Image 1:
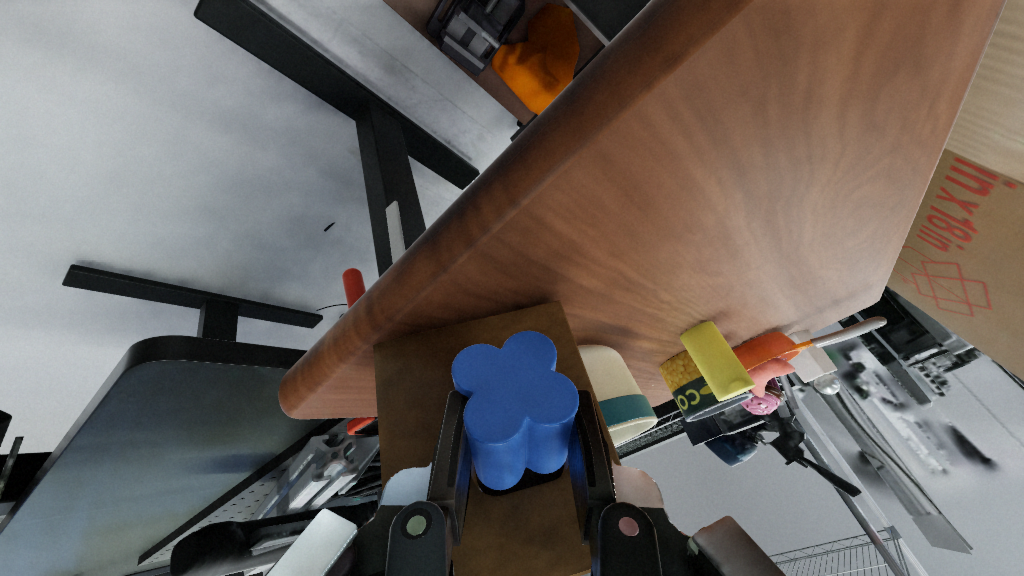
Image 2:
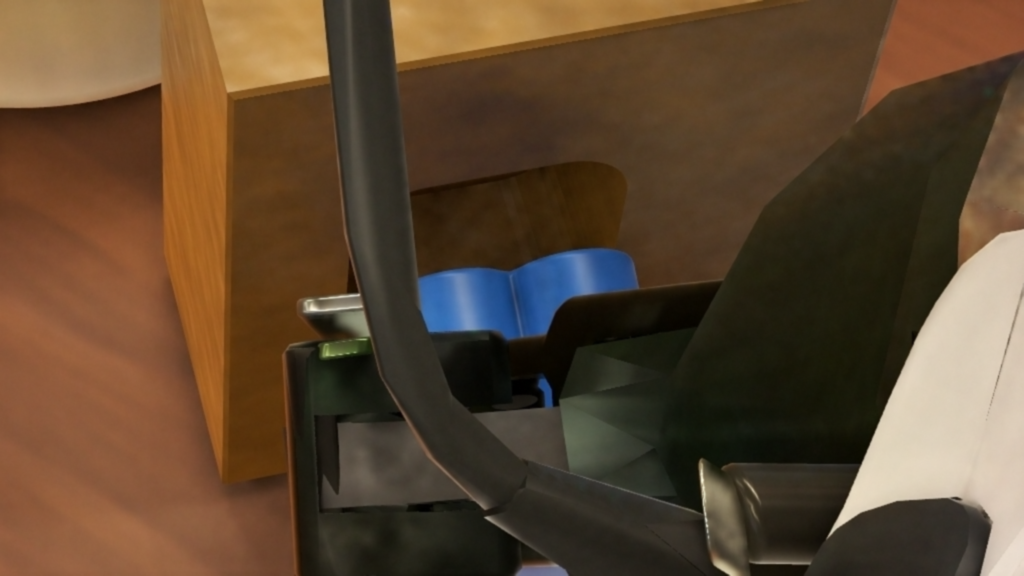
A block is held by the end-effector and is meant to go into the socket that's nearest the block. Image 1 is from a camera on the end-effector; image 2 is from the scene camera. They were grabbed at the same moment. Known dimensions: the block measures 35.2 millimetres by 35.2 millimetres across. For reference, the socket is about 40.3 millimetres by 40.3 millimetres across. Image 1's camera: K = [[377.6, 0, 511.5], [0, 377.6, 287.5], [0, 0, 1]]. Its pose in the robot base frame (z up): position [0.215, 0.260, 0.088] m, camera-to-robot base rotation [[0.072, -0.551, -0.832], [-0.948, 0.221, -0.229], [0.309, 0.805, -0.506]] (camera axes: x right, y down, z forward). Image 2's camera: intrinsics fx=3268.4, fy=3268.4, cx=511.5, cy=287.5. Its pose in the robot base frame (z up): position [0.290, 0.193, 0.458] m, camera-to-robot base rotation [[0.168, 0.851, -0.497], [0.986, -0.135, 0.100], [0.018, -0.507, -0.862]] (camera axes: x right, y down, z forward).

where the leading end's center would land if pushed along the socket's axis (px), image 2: (488, 245)
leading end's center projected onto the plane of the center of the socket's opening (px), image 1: (514, 439)
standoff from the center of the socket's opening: 0.009 m
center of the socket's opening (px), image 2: (484, 252)
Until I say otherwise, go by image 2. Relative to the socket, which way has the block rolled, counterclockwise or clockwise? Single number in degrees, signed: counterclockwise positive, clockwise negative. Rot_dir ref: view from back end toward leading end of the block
4
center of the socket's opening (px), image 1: (514, 434)
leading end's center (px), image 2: (504, 299)
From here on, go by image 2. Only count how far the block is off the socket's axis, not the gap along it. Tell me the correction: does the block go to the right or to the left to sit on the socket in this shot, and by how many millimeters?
To the left, 1 millimeter
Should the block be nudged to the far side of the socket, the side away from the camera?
Yes
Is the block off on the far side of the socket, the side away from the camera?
No
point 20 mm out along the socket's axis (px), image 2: (521, 371)
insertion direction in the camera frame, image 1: [0.02, 0.53, 0.85]
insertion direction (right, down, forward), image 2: [-0.26, -0.83, 0.49]
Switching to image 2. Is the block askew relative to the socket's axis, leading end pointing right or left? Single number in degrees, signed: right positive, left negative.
6
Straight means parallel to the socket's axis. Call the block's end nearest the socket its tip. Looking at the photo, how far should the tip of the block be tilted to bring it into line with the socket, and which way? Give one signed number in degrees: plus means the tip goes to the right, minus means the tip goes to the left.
-6°
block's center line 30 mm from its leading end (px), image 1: (513, 396)
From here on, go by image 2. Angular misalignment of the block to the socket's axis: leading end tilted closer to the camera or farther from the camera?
closer
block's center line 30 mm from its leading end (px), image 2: (544, 502)
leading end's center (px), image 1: (514, 434)
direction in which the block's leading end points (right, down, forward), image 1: [0.02, 0.70, 0.71]
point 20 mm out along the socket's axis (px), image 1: (513, 423)
